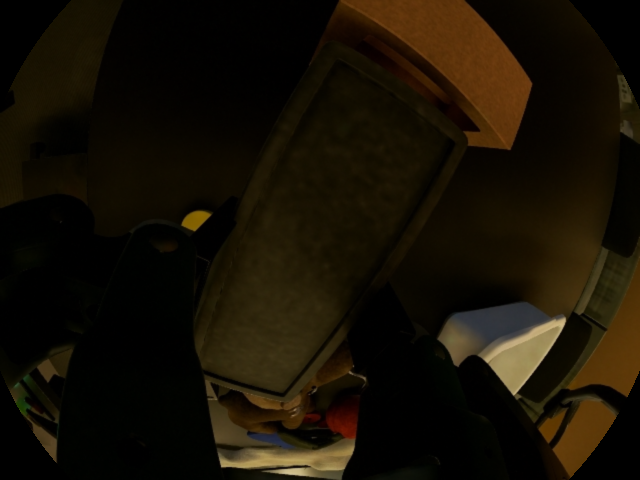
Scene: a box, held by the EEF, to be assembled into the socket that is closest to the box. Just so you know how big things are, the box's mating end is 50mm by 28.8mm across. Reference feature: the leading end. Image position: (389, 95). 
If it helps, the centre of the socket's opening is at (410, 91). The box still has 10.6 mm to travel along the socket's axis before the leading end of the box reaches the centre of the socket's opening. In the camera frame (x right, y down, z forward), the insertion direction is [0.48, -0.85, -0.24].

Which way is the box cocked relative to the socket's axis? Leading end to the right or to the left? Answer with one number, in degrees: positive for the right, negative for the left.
-0.6
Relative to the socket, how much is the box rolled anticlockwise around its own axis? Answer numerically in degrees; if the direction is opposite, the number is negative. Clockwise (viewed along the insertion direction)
2.7
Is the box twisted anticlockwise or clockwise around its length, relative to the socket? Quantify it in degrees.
anticlockwise, 2.7 degrees
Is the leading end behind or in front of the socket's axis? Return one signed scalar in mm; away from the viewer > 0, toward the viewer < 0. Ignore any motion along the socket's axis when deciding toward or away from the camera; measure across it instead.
-9.5
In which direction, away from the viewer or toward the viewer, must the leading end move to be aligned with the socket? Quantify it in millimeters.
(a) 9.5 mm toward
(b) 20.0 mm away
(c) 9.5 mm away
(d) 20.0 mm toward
c
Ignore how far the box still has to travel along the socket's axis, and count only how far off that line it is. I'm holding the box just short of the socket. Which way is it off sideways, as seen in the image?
Left.
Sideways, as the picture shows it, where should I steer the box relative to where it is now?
Further right
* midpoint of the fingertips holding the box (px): (296, 253)
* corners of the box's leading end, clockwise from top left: (329, 34), (471, 138), (423, 139), (315, 70)
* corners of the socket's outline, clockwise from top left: (367, 32), (481, 131), (434, 132), (340, 63)
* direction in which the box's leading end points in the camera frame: [0.47, -0.85, -0.24]
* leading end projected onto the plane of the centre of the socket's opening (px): (403, 72)
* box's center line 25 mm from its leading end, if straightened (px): (352, 161)
